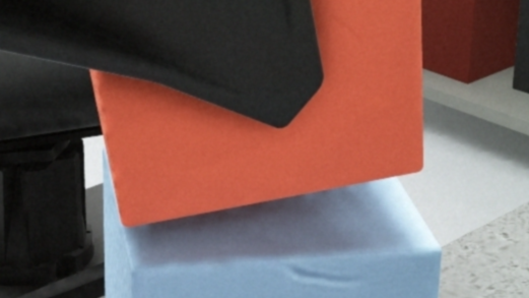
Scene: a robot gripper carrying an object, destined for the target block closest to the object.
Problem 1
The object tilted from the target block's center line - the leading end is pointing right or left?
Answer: Right

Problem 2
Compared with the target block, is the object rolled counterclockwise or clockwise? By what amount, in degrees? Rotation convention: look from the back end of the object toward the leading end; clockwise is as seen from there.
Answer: 0°

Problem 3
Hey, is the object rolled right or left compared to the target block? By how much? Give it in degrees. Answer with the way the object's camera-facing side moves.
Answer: 0°

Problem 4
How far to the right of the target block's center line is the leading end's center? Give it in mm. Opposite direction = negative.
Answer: -3.3

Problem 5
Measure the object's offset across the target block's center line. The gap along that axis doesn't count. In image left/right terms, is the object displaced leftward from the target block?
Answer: Yes

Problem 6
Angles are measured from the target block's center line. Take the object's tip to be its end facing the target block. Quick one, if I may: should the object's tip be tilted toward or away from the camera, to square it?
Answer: Toward

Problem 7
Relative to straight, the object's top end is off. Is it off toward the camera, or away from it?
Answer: toward

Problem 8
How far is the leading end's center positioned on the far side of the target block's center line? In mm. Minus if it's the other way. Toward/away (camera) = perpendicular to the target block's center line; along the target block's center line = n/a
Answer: 4.6

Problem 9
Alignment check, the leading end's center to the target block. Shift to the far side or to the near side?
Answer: Near side

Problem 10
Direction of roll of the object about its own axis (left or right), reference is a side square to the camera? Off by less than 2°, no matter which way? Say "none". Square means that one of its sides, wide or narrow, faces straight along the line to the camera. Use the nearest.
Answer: Right
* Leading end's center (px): [245, 113]
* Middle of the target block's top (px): [261, 190]
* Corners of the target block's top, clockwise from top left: [100, 141], [369, 126], [445, 247], [131, 268]
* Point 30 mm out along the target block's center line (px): [264, 44]
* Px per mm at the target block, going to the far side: 2.2
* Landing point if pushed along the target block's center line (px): [244, 180]
